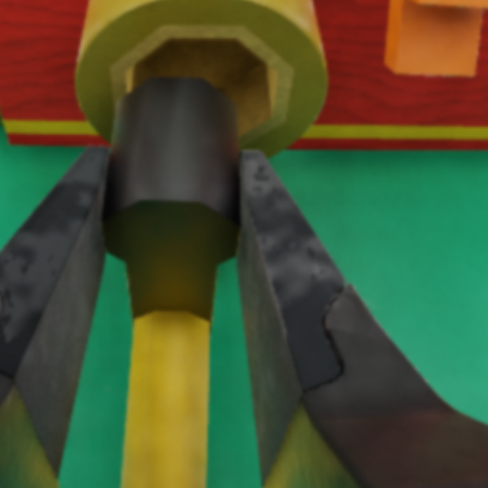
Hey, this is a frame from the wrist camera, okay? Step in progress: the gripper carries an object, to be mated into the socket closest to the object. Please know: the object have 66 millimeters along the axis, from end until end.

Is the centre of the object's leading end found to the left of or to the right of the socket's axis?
Left
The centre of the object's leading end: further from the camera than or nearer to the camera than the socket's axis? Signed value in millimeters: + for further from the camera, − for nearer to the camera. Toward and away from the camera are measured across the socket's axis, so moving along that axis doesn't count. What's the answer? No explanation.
4
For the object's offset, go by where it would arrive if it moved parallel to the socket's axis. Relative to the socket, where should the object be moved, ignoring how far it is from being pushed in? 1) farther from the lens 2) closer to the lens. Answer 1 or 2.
2
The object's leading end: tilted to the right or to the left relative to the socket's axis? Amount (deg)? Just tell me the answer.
1° right
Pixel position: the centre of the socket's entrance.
[201, 94]
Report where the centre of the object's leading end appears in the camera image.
[176, 119]
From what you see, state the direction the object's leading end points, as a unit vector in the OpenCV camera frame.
[0.05, -0.72, 0.69]
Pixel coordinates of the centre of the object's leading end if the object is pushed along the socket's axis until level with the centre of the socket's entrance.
[177, 108]
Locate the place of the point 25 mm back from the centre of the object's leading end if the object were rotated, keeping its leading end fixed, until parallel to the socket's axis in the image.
[173, 231]
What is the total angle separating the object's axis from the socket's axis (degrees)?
1
